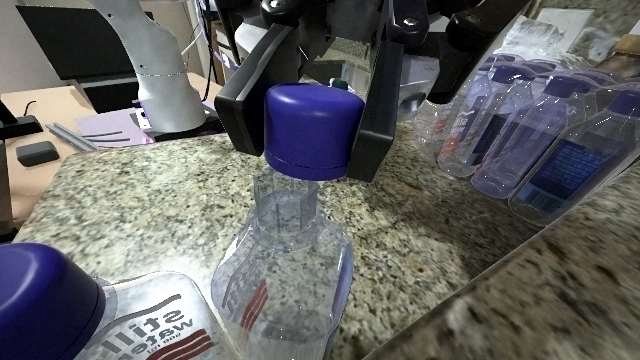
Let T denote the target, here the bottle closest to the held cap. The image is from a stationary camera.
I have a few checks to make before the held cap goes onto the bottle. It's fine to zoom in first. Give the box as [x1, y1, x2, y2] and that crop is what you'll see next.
[190, 80, 390, 280]
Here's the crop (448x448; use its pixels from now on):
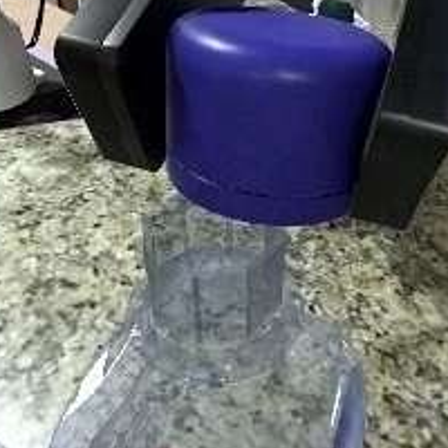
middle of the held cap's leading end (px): (269, 172)
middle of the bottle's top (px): (213, 227)
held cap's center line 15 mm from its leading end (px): (281, 70)
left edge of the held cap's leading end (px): (167, 164)
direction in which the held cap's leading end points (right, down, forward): [-0.13, 0.84, 0.53]
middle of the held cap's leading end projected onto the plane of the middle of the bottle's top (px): (266, 233)
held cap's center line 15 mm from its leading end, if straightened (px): (273, 73)
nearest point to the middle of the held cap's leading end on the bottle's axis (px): (210, 166)
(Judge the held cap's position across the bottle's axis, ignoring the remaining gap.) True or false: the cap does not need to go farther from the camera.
False
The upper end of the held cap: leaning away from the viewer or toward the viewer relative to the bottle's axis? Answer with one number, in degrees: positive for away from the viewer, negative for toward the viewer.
6
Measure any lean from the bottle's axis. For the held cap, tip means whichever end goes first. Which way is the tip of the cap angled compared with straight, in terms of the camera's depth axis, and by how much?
Toward the camera, 6°
